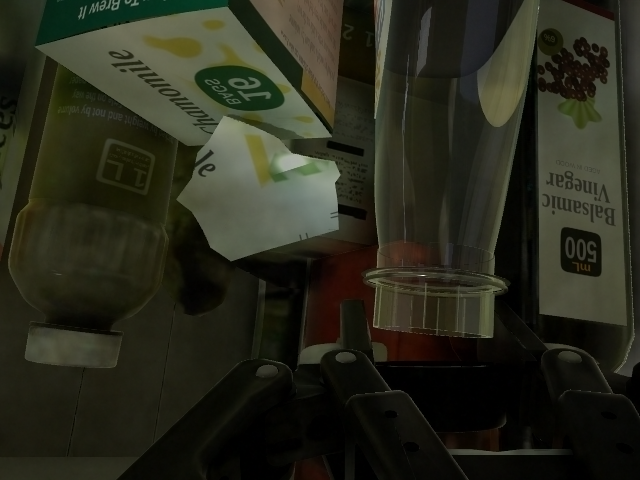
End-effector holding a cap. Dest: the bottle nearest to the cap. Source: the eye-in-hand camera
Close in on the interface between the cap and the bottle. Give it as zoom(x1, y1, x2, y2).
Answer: zoom(330, 230, 580, 480)
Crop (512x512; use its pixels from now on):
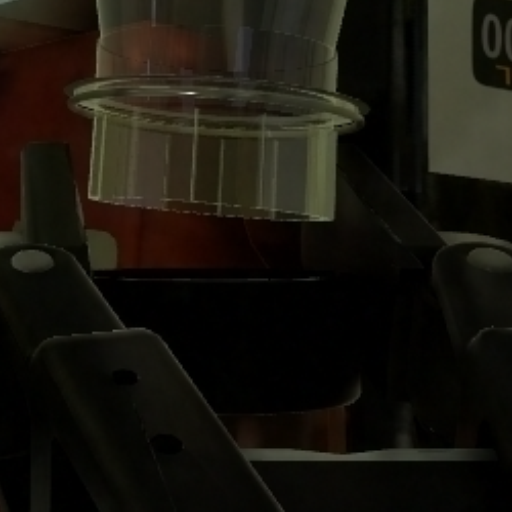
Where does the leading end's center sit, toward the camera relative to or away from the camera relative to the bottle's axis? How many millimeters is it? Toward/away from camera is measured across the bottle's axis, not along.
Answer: Unclear from this view: probably between 9.0 mm toward and 16.0 mm away. I'd look again from closer, or from another side.
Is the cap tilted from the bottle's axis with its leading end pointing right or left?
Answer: left
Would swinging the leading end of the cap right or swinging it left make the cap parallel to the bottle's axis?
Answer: right
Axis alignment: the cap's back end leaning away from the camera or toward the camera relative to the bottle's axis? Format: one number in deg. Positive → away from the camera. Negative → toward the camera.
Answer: 2.2
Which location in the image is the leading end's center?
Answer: (205, 272)
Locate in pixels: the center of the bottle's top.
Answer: (205, 209)
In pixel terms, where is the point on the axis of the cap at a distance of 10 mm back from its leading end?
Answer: (208, 346)
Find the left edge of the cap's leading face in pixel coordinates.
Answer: (62, 271)
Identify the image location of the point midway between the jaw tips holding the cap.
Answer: (181, 194)
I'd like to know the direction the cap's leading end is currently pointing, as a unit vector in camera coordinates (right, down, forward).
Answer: [0.00, -0.98, 0.19]
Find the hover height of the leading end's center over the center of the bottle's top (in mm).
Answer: 8.9
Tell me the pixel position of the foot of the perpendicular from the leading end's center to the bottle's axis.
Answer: (202, 271)
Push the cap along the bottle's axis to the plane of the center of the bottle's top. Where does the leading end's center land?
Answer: (209, 208)
